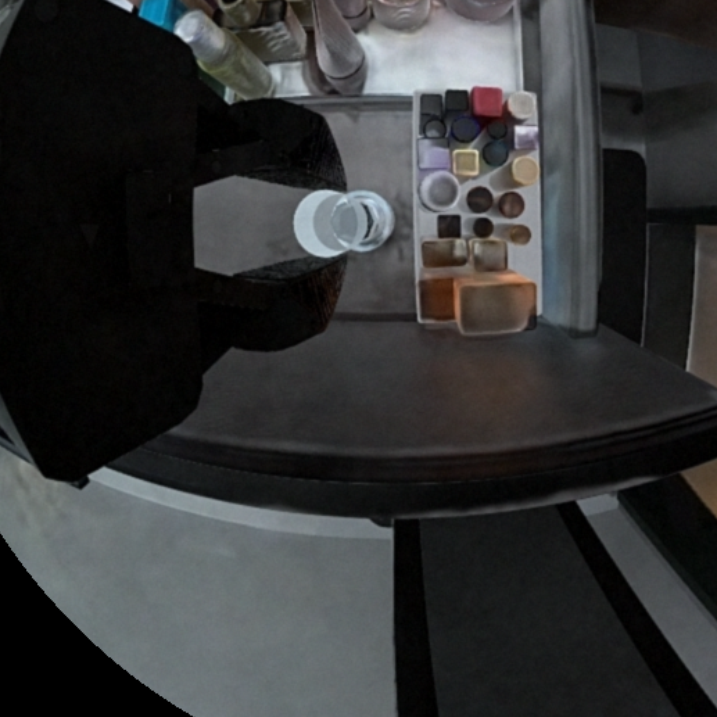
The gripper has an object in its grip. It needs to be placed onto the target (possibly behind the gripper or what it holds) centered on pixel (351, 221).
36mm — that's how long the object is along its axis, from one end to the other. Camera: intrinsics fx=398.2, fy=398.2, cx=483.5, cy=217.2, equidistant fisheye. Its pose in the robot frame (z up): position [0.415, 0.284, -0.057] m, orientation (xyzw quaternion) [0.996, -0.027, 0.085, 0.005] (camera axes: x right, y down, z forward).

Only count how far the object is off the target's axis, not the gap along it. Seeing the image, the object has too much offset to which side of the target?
The left
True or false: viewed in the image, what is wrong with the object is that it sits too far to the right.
False
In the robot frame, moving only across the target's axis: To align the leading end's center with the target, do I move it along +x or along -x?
+x
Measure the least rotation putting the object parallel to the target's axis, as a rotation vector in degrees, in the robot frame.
[0, 1, 0]
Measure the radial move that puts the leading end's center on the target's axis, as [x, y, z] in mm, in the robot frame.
[4.7, -0.1, 0.0]
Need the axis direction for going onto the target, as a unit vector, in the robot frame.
[0.00, 0.00, -1.00]
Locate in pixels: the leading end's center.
[339, 222]
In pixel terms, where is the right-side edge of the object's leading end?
[367, 222]
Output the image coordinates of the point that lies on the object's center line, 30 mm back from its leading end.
[327, 223]
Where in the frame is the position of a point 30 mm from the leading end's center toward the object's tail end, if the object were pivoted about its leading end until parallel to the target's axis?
[328, 223]
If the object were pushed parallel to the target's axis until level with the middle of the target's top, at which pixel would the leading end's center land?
[343, 222]
